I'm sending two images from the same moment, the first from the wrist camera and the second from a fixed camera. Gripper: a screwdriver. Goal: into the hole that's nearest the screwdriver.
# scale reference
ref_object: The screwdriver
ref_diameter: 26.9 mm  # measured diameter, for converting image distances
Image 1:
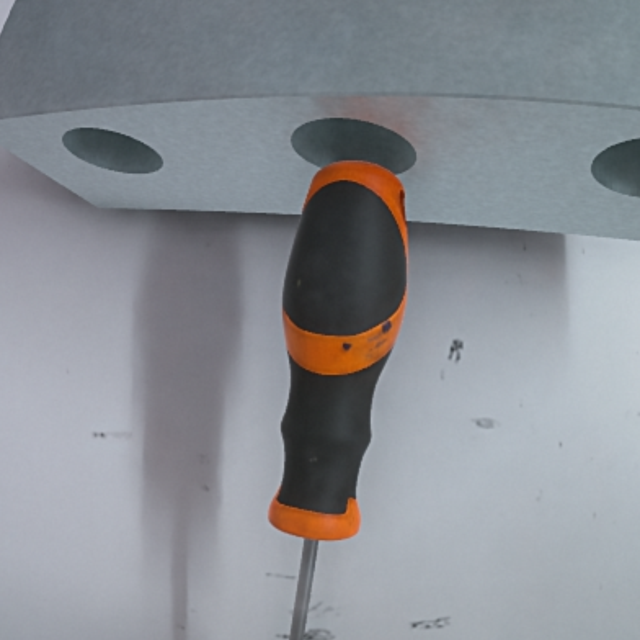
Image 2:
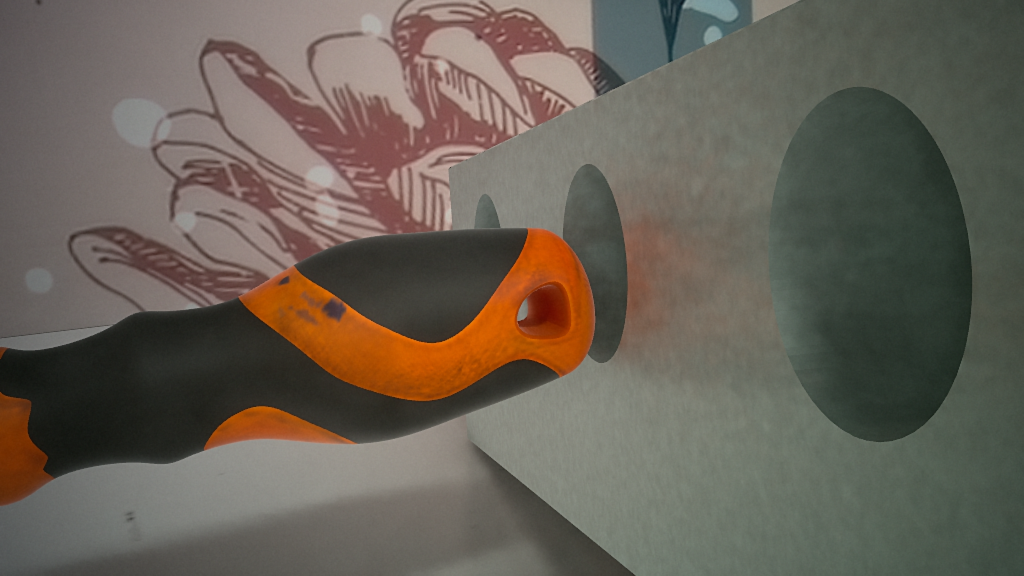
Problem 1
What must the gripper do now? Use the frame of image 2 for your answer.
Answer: Swing the screwdriver's tail end 8° up in the image, pivoting on its leading end. Shift the screwdriver 4.0 mm up in the image and 0.9 mm farther from the camera. Then push it straight in.
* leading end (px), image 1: [361, 164]
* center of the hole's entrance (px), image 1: [353, 150]
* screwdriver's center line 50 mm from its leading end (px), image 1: [331, 392]
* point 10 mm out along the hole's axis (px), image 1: [346, 192]
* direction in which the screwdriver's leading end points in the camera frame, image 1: [0.14, -0.99, 0.05]
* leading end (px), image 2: [585, 293]
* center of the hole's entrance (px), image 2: [592, 263]
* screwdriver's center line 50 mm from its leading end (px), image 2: [223, 376]
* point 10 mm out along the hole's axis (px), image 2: [523, 269]
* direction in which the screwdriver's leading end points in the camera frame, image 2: [0.95, -0.21, 0.22]
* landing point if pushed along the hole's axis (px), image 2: [596, 292]
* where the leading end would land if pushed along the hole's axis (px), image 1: [362, 158]
